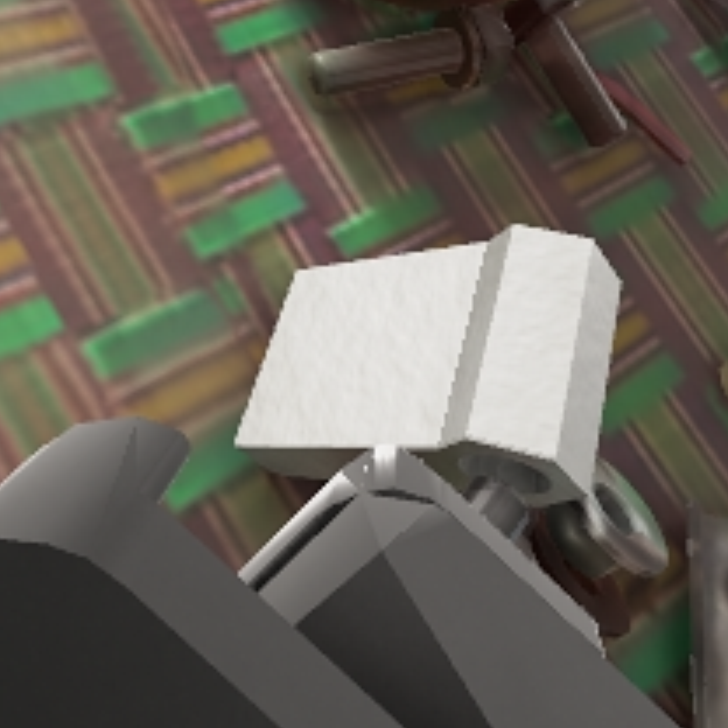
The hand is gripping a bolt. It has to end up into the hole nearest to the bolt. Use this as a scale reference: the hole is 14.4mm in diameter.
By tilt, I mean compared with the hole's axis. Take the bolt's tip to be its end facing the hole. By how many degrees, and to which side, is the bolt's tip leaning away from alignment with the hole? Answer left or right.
21 degrees, right

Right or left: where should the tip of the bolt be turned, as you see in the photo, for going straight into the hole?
left

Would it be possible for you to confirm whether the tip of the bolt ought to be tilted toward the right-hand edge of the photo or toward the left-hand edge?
It ought to be tilted toward the left-hand edge.
